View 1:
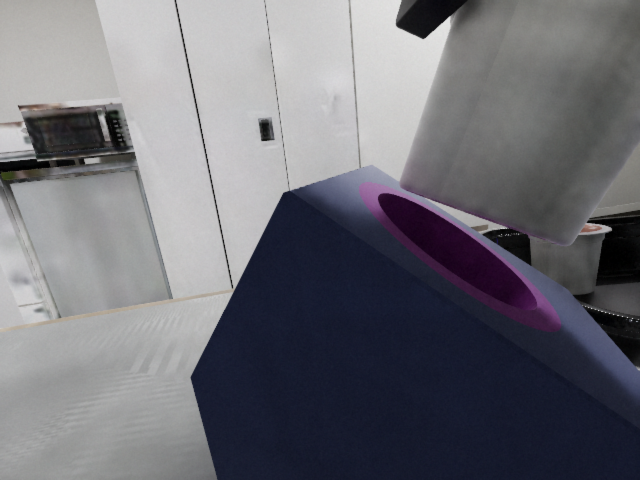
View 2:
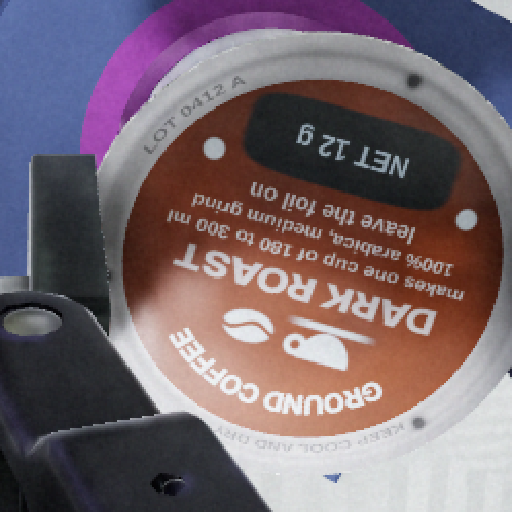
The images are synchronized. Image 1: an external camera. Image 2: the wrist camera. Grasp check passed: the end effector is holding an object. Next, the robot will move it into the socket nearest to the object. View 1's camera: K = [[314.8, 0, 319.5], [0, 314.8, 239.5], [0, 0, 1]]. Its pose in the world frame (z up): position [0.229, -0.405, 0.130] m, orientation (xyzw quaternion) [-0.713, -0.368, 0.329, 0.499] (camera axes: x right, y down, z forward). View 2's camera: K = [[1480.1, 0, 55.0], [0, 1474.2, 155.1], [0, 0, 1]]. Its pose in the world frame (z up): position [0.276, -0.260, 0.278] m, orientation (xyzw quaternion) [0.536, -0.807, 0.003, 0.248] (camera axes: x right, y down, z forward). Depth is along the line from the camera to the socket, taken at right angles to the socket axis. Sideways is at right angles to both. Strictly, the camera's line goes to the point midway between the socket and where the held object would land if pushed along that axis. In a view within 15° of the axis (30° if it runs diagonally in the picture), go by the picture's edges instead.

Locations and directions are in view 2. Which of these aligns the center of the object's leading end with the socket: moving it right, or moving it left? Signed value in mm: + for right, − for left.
-0.5

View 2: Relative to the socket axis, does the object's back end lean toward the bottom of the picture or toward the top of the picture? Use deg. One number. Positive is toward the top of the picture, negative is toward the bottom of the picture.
-15

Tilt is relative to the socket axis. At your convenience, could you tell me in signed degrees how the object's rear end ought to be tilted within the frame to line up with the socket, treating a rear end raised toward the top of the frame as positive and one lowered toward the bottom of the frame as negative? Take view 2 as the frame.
+15°
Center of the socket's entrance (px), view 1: (453, 242)
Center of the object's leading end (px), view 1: (474, 215)
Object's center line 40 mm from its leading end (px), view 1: (563, 28)
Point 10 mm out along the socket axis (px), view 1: (482, 208)
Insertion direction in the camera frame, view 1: [-0.47, 0.78, 0.42]
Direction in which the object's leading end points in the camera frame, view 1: [-0.33, 0.92, 0.22]
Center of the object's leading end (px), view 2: (266, 159)
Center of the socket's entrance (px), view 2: (262, 159)
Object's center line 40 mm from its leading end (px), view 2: (305, 250)
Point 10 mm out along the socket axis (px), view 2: (262, 159)
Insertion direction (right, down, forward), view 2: [0.14, 0.01, 0.99]
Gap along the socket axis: 8.0 mm
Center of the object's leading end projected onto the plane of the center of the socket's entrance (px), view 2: (266, 160)
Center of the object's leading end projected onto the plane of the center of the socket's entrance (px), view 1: (452, 242)

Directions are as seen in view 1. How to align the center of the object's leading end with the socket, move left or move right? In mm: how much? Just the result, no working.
Right, 0.4 mm
